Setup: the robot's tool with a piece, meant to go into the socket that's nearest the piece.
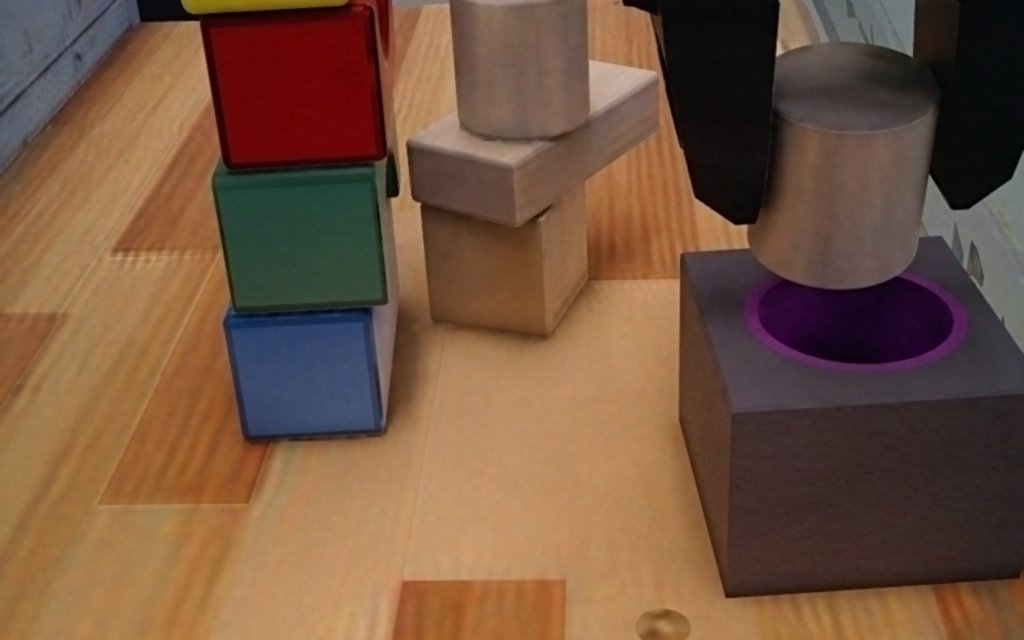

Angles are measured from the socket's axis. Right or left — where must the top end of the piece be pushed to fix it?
It must be pushed to the left.

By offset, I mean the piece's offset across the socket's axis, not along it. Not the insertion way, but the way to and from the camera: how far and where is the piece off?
5.7 mm too far from the camera

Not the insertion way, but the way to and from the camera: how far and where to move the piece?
5.7 mm closer to the camera

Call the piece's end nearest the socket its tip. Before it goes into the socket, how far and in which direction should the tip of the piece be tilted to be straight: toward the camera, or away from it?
9° toward the camera

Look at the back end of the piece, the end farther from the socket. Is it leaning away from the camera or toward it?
Toward it

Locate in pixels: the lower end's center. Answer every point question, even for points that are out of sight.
(831, 240)

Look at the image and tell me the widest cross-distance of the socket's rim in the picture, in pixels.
197 px

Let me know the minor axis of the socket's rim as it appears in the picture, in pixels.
94 px

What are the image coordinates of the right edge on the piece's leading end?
(917, 247)

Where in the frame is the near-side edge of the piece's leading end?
(826, 290)

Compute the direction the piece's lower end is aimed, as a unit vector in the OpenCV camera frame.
[0.05, 0.78, 0.63]

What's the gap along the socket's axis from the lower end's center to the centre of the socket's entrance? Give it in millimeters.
10.8 mm

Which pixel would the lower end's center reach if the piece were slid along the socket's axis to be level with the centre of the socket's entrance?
(827, 295)
